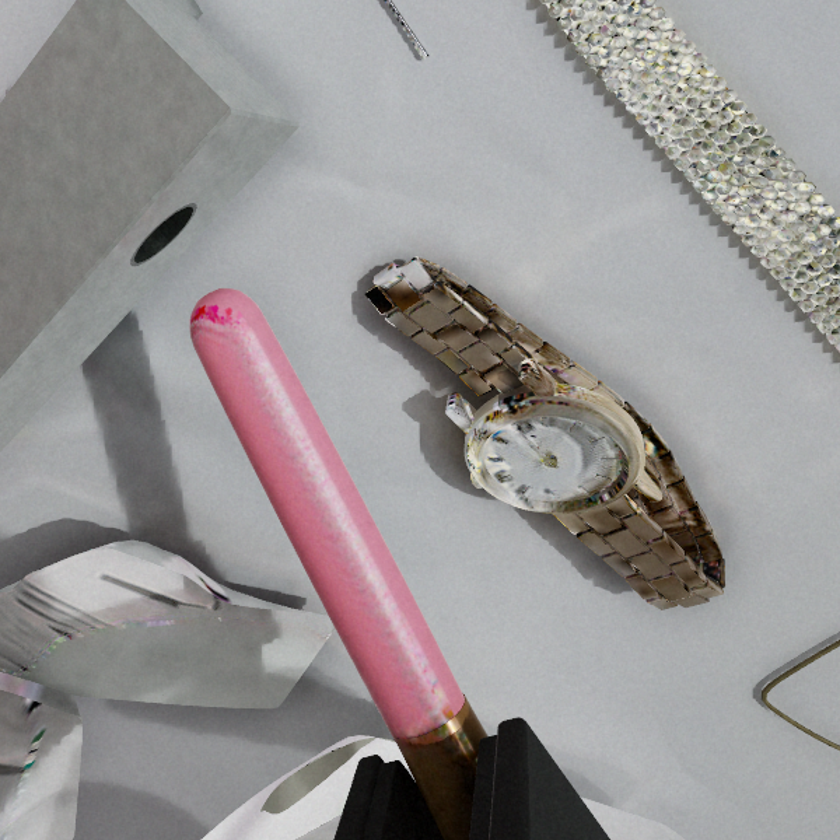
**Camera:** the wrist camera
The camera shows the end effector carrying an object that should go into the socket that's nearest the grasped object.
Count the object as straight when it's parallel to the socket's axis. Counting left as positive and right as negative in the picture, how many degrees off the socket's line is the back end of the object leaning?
14°
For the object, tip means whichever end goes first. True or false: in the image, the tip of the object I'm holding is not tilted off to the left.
True
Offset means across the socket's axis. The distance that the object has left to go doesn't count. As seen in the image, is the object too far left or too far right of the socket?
Too far left
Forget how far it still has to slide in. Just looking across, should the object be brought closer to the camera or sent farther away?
farther away
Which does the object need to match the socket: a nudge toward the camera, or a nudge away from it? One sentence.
It needs a nudge away from the camera.
